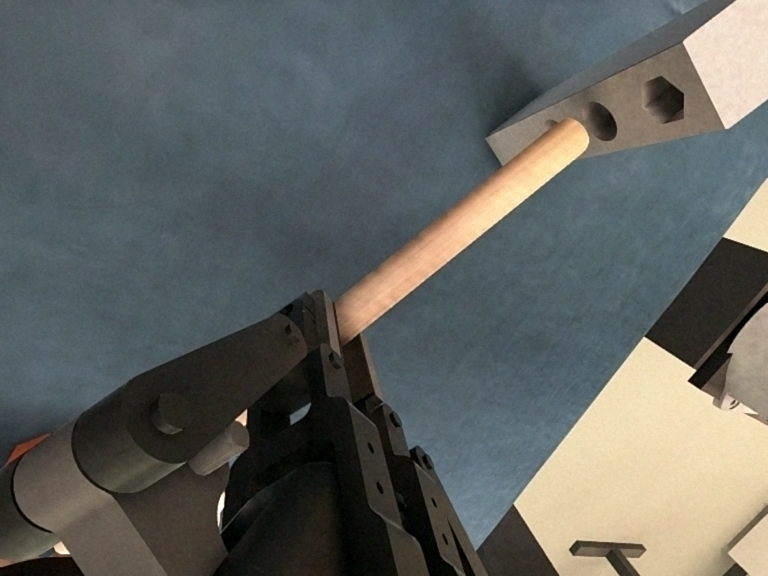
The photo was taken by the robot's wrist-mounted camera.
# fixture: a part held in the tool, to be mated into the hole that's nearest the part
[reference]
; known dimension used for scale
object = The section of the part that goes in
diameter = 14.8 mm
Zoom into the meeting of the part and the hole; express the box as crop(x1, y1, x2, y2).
crop(430, 20, 650, 240)
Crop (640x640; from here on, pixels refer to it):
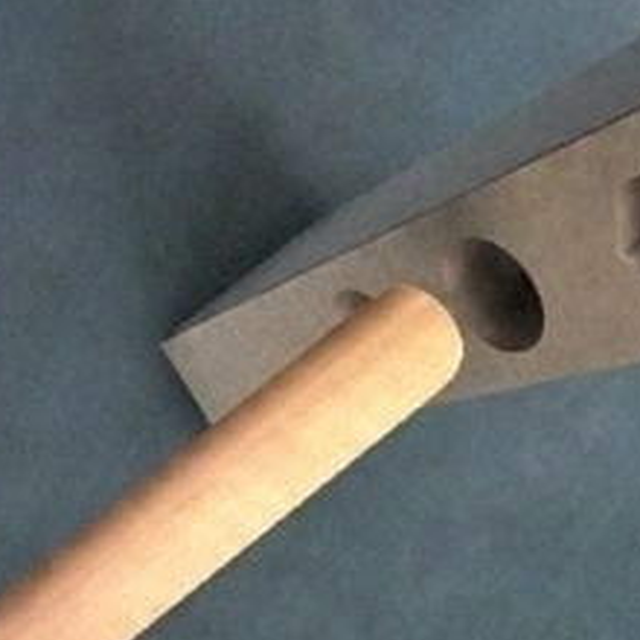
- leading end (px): [424, 327]
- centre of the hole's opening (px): [492, 296]
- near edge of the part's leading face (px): [452, 305]
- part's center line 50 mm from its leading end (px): [126, 569]
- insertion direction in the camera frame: [0.80, -0.60, -0.03]
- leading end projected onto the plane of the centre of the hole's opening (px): [493, 275]
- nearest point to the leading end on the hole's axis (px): [424, 347]
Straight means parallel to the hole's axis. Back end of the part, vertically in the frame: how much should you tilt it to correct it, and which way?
2°, up
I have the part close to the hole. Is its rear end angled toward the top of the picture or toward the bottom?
Bottom
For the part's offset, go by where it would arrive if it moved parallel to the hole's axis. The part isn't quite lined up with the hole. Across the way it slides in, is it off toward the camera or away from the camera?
toward
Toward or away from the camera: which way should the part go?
Away from the camera
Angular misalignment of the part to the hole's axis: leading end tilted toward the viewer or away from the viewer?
away
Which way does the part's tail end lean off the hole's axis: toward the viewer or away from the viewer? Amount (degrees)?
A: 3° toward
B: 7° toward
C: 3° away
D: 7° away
A
